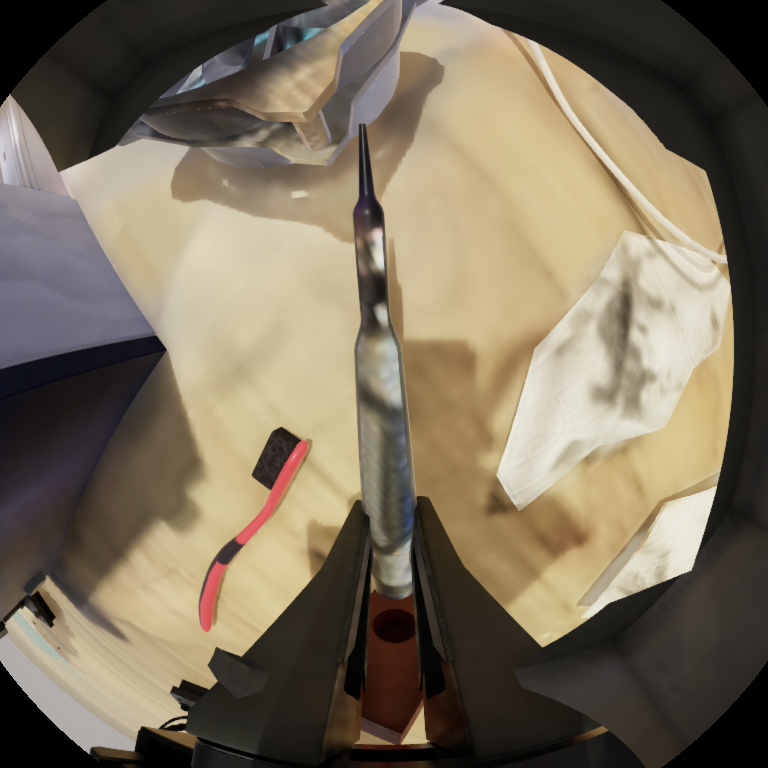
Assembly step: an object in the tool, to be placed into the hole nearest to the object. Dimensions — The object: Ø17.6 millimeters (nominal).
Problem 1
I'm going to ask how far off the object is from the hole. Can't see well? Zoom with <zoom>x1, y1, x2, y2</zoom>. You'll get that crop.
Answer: <zoom>250, 440, 500, 690</zoom>
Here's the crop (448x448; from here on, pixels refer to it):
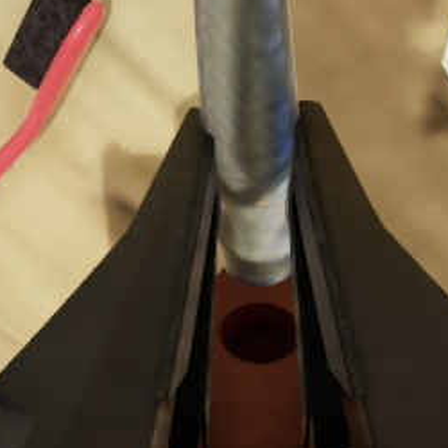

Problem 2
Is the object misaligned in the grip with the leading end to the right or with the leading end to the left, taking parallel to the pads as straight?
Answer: right

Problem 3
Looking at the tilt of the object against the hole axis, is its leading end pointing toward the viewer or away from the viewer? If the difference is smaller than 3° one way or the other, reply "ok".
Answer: away

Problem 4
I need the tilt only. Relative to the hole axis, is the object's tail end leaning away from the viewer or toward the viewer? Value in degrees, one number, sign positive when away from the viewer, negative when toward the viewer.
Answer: -12

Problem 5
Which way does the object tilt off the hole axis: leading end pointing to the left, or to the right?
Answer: right

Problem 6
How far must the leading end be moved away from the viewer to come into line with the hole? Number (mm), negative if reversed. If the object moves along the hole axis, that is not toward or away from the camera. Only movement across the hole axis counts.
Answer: -3.3

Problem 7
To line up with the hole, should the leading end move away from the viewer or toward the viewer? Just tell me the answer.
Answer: toward
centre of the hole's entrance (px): (259, 331)
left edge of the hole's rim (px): (219, 330)
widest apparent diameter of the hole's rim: 81 px
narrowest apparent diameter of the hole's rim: 60 px
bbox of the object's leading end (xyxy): [221, 223, 299, 287]
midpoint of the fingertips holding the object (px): (253, 123)
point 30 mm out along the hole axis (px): (263, 255)
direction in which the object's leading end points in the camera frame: [0.06, 0.91, 0.42]
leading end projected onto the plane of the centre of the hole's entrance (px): (257, 321)
